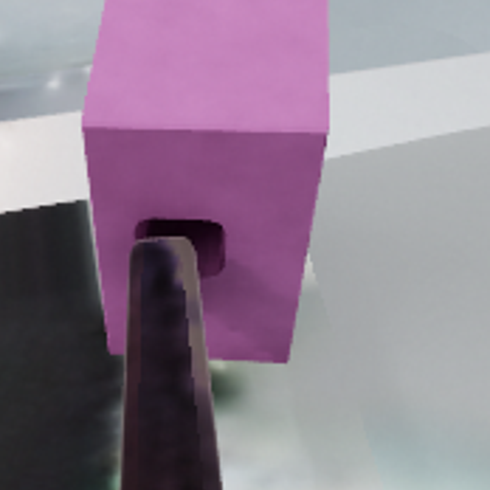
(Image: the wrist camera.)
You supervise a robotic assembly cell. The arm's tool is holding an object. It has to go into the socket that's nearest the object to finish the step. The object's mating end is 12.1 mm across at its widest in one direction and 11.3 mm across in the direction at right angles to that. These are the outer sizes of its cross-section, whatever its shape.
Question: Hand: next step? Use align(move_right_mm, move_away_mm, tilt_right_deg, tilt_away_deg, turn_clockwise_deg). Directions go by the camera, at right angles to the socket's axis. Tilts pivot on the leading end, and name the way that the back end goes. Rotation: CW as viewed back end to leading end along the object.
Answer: align(2.7, -0.4, -6, 11, 3)

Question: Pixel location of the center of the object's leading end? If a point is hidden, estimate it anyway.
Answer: (162, 258)

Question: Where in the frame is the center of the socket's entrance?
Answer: (179, 248)

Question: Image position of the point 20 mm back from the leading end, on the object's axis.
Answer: (165, 340)

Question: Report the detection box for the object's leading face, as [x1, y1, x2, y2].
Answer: [129, 230, 194, 284]

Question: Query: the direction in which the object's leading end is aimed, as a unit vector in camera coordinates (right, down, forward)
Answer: [0.03, -0.73, 0.68]

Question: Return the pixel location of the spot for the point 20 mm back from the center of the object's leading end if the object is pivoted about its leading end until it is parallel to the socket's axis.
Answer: (151, 355)

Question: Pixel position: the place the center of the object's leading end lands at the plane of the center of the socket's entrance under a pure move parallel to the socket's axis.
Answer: (163, 248)

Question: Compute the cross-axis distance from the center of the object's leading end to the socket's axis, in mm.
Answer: 2.7
